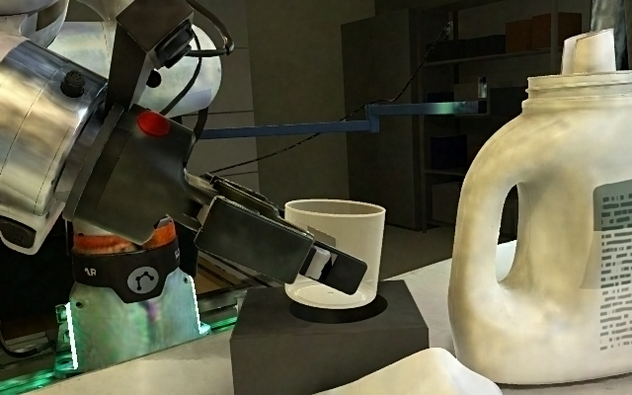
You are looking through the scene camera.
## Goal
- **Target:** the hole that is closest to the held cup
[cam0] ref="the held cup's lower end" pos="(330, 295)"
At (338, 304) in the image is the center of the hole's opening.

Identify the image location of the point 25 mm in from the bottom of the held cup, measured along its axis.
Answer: (332, 258)
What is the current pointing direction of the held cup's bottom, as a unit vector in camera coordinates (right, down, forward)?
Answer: [-0.05, 0.99, 0.13]
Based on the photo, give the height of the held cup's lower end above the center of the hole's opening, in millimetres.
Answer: 5.7 mm
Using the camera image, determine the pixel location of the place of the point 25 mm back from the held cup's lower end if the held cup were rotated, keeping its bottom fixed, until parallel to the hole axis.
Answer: (328, 259)
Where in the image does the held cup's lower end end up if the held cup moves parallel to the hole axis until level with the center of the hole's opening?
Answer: (330, 304)
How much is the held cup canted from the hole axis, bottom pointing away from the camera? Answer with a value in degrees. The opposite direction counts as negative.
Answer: -1.8
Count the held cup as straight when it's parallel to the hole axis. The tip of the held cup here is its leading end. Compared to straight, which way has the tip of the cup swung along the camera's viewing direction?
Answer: Toward the camera
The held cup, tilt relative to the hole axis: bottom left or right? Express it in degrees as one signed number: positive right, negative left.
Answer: -6.2
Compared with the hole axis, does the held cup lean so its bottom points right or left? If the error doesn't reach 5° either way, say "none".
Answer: left
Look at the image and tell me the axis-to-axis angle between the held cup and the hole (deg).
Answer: 6.4°
